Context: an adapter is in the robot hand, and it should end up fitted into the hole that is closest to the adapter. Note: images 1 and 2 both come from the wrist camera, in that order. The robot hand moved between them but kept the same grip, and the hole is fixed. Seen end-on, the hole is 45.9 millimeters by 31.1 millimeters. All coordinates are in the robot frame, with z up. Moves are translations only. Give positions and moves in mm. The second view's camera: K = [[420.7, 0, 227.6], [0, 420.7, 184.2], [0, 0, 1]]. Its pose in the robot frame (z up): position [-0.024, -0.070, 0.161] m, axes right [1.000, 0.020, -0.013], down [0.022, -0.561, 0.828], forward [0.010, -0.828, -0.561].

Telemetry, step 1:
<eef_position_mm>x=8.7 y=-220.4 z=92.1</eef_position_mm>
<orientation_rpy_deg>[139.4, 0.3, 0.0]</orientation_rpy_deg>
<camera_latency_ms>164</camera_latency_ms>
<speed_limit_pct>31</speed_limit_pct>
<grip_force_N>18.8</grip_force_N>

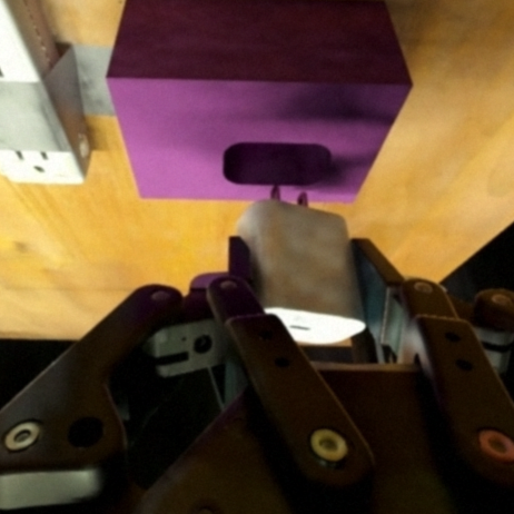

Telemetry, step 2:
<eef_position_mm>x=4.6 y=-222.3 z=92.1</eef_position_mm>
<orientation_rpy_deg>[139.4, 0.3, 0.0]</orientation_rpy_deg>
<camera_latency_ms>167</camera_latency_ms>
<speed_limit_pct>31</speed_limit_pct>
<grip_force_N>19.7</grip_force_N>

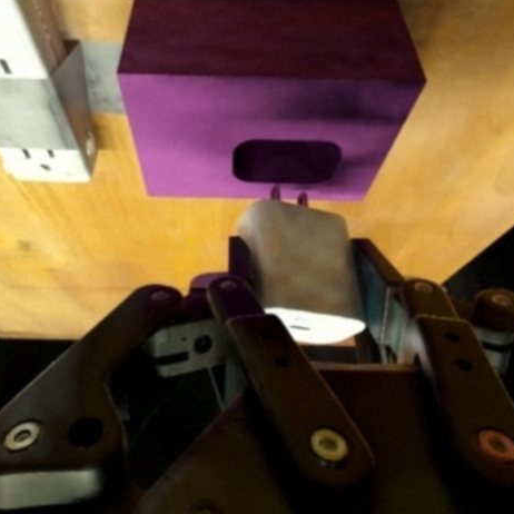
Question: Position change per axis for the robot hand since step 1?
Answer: x=-4.1 y=-1.9 z=0.0

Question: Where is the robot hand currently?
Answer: x=4.6 y=-222.3 z=92.1

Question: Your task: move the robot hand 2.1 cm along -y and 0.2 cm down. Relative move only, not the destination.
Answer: x=0.0 y=-21.0 z=-2.0

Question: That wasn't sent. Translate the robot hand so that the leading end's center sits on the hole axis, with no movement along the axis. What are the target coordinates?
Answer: x=3.7 y=-219.2 z=92.1
